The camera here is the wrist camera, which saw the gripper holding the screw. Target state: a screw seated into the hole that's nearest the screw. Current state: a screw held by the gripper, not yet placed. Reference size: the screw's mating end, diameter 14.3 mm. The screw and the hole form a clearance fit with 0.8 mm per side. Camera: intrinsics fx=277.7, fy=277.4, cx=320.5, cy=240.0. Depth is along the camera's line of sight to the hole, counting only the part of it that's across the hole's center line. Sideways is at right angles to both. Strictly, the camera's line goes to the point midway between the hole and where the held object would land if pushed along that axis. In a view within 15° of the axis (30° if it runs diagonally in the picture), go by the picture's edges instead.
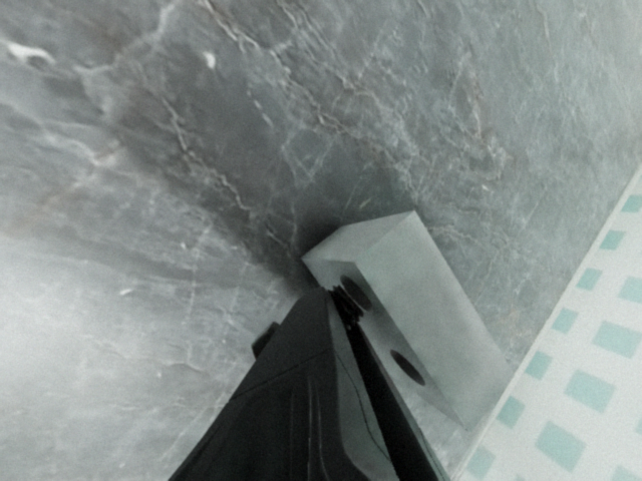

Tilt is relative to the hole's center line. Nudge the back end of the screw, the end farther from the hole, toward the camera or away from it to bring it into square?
Toward the camera
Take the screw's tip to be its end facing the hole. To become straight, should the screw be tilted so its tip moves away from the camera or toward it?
It should be tilted so its tip moves away from the camera.
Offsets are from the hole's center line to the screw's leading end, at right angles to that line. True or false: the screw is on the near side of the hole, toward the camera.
True
